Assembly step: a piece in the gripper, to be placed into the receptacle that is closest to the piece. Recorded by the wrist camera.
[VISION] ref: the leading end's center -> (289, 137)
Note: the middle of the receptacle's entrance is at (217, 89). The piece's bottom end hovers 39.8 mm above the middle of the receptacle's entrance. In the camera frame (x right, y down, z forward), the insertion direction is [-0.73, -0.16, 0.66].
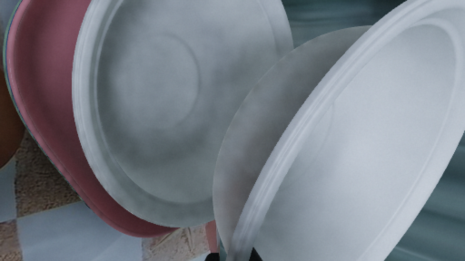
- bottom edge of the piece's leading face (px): (254, 213)
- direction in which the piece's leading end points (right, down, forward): [-0.63, -0.44, 0.64]
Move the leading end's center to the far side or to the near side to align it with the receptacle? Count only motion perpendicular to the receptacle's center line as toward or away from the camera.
near side
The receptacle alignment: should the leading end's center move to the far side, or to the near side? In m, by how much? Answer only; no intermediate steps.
near side, 0.0078 m
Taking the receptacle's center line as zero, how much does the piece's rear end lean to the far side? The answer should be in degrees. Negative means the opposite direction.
-2
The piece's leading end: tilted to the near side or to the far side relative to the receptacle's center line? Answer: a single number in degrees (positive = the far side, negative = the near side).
2
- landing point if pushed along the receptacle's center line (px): (223, 123)
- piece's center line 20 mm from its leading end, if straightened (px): (332, 145)
